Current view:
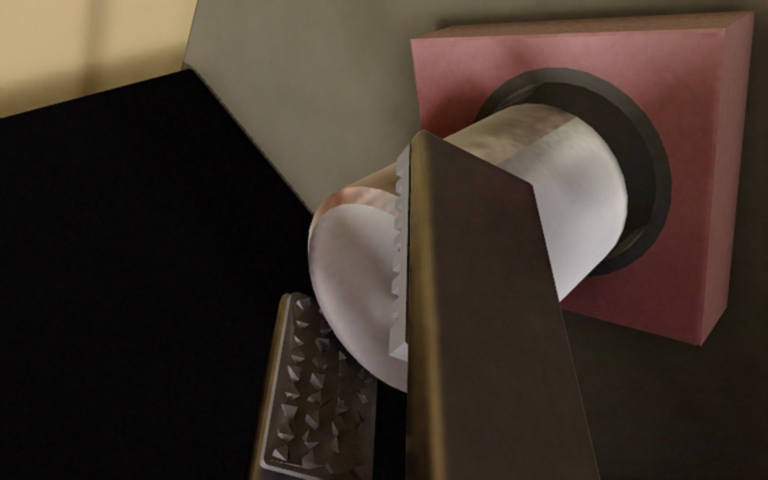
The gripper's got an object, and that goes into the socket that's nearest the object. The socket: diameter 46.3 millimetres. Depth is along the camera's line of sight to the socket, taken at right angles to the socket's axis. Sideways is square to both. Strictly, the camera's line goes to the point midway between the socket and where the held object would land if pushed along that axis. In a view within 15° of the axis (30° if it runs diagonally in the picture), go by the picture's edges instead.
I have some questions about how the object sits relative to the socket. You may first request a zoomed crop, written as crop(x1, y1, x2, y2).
crop(260, 0, 690, 430)
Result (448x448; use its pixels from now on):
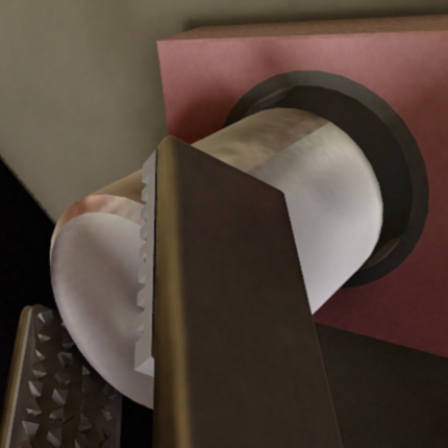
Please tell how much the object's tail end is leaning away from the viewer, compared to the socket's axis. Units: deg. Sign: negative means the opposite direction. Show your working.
Leading end at (292, 198)
50 mm back along its center line: (162, 291)
If it were straight, that would be at (162, 289)
The difference has a component of 0.8 px away from the viewer
At about 3.4 px/mm, that's 0.8 / 3.4 = 0.2 mm
Its tail end leans asin(0.2 / 50) = 0° that way
So: 0
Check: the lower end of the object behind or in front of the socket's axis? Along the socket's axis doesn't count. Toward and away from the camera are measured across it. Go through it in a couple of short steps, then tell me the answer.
Leading end at (292, 198), socket at (310, 185)
Gap along the axis ≈ 0.8 mm
Pushed straight in, it lands at (294, 197)
Its miss has a component of 20.3 px away from the viewer
Scale that way ≈ 3.58 px/mm
Offset = 20.3 / 3.58 = 5.7 mm
So: Behind
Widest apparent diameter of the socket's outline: 201 px
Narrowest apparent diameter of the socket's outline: 172 px
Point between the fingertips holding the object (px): (137, 261)
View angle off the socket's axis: 34°
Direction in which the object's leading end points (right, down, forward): [0.66, -0.40, 0.64]
